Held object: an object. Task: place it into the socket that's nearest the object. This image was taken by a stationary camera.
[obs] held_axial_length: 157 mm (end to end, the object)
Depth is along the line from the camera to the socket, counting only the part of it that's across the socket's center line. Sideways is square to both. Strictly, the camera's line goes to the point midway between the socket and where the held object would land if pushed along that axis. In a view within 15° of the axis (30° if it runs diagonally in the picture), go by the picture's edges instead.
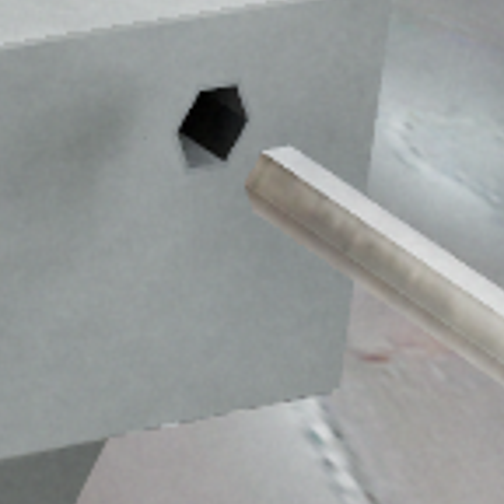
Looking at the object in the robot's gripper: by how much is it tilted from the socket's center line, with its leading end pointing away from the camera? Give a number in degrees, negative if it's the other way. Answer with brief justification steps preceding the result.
If it were straight, the object would be seen about 44° from end-on
It's seen about 46° from end-on
Its back end leans 46 - 44 = 2° farther from the camera, so its leading end points closer to the camera
So: -2
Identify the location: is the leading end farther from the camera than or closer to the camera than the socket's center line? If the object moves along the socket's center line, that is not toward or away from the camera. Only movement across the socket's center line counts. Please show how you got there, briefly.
Leading end at [271, 178], socket at [212, 126]
Gap along the axis ≈ 13.5 mm
Pushed straight in, it lands at [172, 113]
Its miss has a component of 40.5 px closer to the camera
Scale that way ≈ 9.02 px/mm
Offset = 40.5 / 9.02 = 4.5 mm
So: closer
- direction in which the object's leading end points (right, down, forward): [-0.58, -0.36, 0.73]
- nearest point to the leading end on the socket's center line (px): [310, 191]
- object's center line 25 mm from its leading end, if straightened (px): [462, 305]
